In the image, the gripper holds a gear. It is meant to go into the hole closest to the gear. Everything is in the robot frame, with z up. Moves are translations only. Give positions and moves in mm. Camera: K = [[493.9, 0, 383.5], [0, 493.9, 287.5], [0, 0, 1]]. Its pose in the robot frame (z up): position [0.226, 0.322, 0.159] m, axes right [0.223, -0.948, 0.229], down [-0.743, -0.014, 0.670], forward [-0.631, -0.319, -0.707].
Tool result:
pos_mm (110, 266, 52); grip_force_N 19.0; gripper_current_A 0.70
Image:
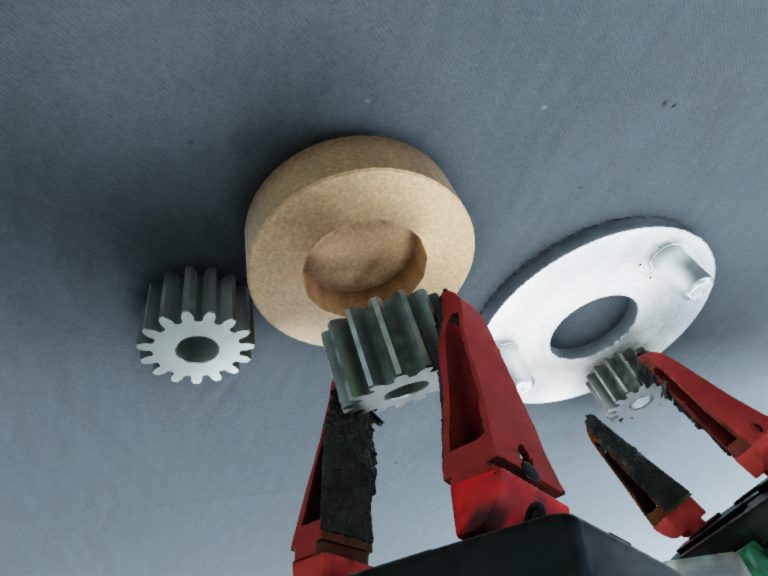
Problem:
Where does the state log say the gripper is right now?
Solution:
(110, 266, 52)
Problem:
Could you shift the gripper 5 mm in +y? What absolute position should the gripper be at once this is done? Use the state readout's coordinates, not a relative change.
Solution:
(110, 271, 52)
